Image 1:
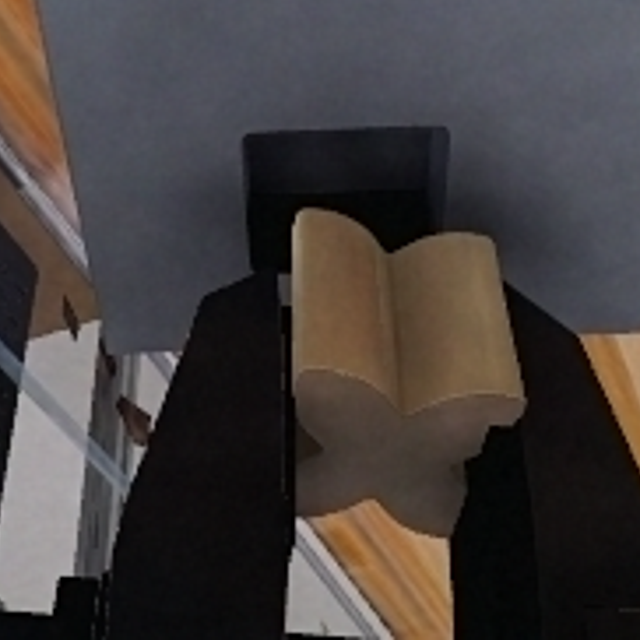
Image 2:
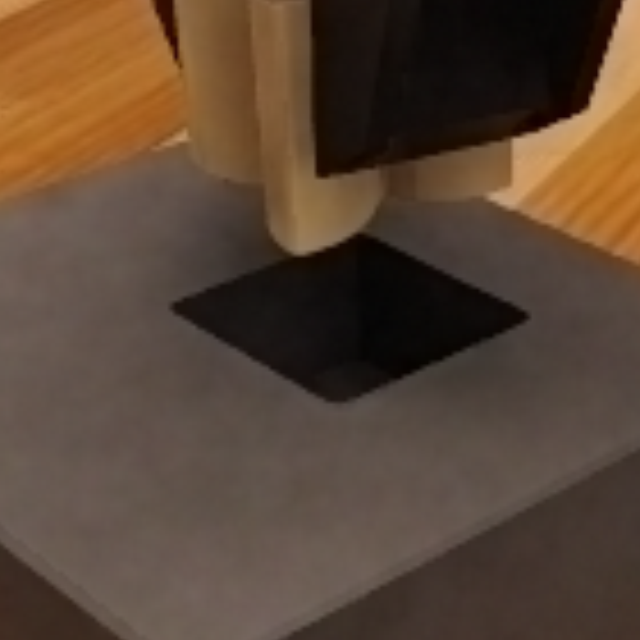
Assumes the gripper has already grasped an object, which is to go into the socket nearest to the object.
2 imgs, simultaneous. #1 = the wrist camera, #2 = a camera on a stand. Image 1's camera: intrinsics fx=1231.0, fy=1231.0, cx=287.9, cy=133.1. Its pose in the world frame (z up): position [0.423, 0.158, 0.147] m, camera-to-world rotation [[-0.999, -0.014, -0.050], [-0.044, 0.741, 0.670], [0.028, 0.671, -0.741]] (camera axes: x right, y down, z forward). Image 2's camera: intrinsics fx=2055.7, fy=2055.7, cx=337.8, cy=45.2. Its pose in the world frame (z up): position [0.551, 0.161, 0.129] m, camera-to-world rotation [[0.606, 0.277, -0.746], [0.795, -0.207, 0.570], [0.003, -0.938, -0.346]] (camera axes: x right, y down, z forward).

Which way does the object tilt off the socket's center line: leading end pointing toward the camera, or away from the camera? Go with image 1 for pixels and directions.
away

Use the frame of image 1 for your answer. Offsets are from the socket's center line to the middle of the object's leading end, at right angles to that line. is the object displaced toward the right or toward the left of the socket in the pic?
toward the right

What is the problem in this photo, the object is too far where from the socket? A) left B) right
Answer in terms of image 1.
B

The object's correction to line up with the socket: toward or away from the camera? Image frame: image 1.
Toward

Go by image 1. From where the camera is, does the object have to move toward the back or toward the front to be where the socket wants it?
front

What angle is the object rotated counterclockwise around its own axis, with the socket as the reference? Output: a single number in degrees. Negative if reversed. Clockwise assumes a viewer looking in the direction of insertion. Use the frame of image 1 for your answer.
-13

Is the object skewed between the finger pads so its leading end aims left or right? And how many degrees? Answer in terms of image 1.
left, 1°
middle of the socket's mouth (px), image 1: (345, 203)
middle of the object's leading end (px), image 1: (373, 294)
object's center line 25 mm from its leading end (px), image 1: (387, 457)
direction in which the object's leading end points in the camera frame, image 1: [0.00, -0.59, 0.81]
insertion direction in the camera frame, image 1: [-0.03, -0.67, 0.74]
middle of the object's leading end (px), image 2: (348, 170)
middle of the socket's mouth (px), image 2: (348, 311)
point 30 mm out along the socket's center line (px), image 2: (350, 24)
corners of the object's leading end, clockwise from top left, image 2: (184, 155), (395, 93), (520, 186), (293, 260)
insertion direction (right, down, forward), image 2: [0.00, 0.94, 0.35]
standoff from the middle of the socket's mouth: 13.6 mm
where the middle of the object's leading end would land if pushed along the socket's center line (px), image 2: (347, 295)
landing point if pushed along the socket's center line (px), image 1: (365, 214)

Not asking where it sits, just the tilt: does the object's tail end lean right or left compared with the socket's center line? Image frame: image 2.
left

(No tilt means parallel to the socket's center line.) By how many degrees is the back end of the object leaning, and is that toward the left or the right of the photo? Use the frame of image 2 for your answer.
4°, toward the left.
